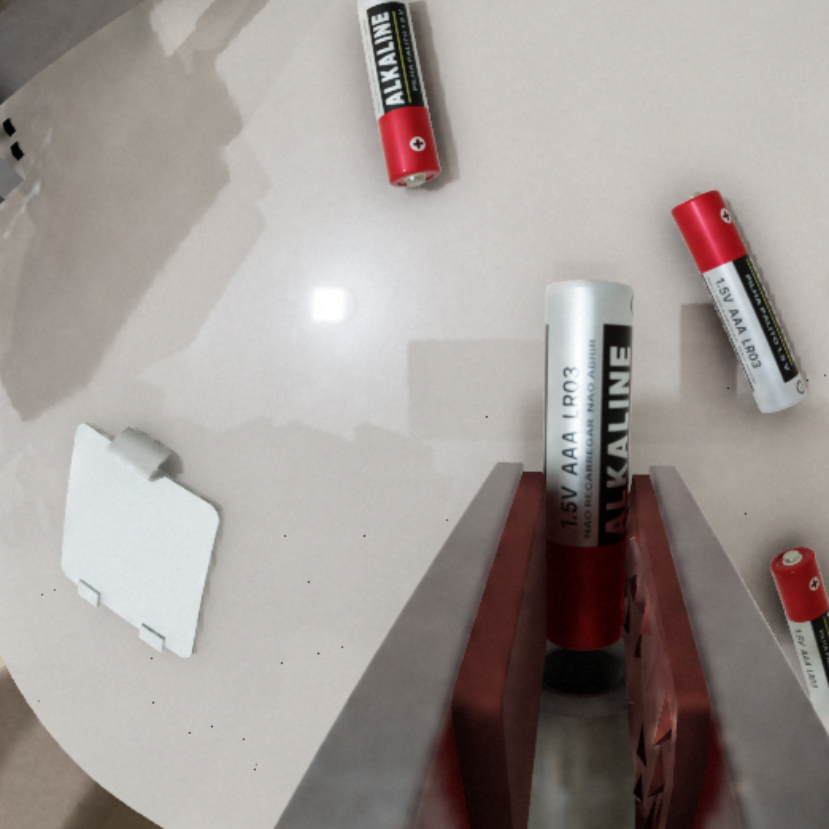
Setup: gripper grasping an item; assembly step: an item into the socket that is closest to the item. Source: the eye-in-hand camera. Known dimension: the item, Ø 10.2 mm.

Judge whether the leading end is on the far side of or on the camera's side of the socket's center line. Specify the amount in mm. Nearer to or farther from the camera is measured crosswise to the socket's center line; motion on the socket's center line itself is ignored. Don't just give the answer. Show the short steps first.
Leading end at (582,641), socket at (579,669)
Gap along the axis ≈ 2.9 mm
Pushed straight in, it lands at (582,660)
Its miss has a component of 9.2 px away from the camera
Scale that way ≈ 4.2 px/mm
Offset = 9.2 / 4.2 = 2.2 mm
So: Far side, 2.2 mm

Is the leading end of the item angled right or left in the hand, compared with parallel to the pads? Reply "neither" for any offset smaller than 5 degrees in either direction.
neither

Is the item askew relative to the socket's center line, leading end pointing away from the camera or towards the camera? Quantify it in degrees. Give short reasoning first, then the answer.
Leading end at (582,641)
30 mm back along its center line: (587,406)
If it were straight, that would be at (588,408)
The difference has a component of 3.3 px away from the camera
At about 1.4 px/mm, that's 3.3 / 1.4 = 2.4 mm
Its back end leans asin(2.4 / 30) = 5° that way, so its leading end points towards the camera
So: Towards, 5 degrees

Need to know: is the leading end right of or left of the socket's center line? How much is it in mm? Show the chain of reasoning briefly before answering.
Leading end at (582,641), socket at (579,669)
Gap along the axis ≈ 2.9 mm
Pushed straight in, it lands at (582,660)
Its miss has a component of 2.5 px right
Scale that way ≈ 7.74 px/mm
Offset = 2.5 / 7.74 = 0.3 mm
So: Right, 0.3 mm

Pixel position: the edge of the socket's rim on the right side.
(622,670)

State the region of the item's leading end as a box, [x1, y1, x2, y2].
[544, 625, 621, 660]

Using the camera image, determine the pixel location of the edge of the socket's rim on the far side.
(580,647)

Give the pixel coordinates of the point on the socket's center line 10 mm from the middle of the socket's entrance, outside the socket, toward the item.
(581,601)

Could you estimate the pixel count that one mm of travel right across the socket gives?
7.8

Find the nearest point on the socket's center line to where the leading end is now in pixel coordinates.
(580,650)

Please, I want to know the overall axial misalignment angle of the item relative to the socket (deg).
5 degrees
